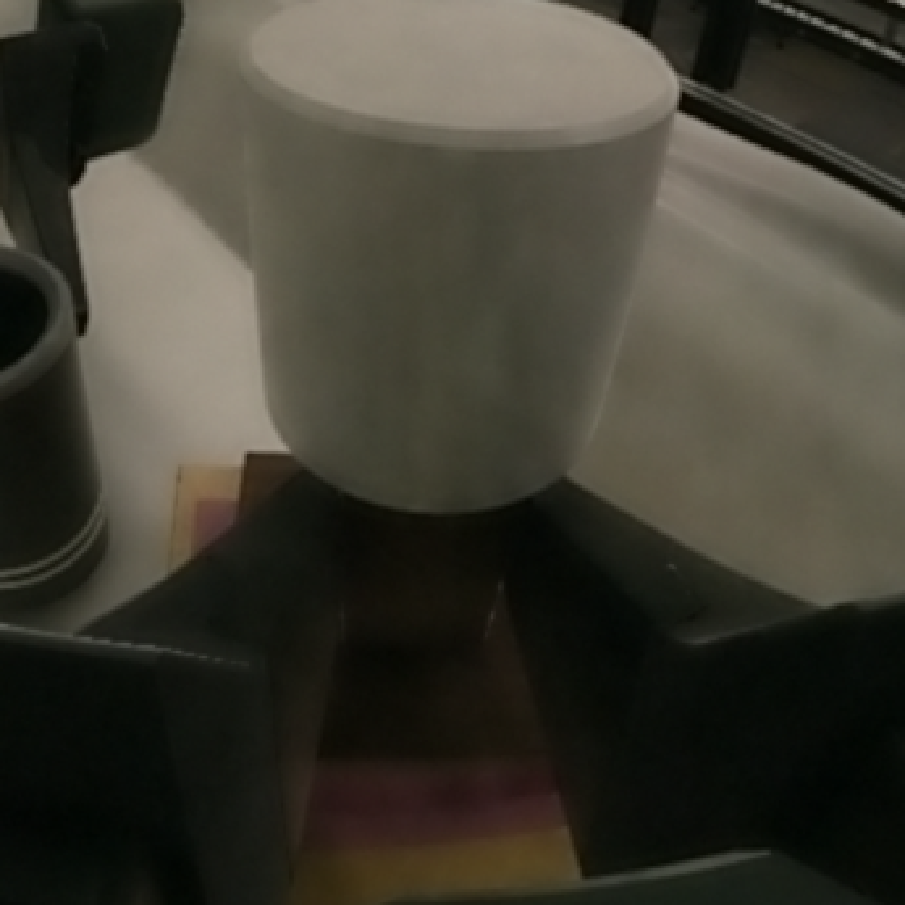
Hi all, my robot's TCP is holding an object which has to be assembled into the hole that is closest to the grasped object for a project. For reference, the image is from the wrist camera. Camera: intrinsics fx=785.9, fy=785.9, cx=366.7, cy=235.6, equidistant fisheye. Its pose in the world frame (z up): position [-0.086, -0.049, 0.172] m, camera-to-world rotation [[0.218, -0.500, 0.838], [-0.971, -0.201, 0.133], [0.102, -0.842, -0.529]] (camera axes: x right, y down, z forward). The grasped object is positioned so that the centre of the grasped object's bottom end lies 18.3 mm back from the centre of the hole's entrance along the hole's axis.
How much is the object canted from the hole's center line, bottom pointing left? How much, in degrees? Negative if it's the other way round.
-5
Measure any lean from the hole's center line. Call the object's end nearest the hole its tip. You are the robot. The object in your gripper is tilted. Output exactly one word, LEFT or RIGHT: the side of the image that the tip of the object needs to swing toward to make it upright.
LEFT
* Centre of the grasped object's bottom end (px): (409,611)
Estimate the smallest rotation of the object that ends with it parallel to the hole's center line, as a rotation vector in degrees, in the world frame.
[5, 2, 0]
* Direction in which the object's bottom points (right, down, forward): [-0.02, 0.84, 0.54]
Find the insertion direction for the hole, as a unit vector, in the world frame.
[0.00, 0.00, -1.00]
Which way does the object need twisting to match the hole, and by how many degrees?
Counterclockwise, 5°
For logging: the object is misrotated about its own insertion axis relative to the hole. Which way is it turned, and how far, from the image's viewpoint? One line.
clockwise 5 degrees
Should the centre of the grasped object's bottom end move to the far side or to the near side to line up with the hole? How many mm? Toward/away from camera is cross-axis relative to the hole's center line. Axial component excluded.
Far side, 0.4 mm
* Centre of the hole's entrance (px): (390,655)
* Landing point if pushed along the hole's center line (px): (395,659)
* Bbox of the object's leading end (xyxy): [212, 474, 612, 770]
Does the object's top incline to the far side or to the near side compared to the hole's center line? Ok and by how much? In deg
Near side, 2°
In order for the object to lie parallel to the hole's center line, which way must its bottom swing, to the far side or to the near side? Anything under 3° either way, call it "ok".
ok
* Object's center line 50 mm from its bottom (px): (431,407)
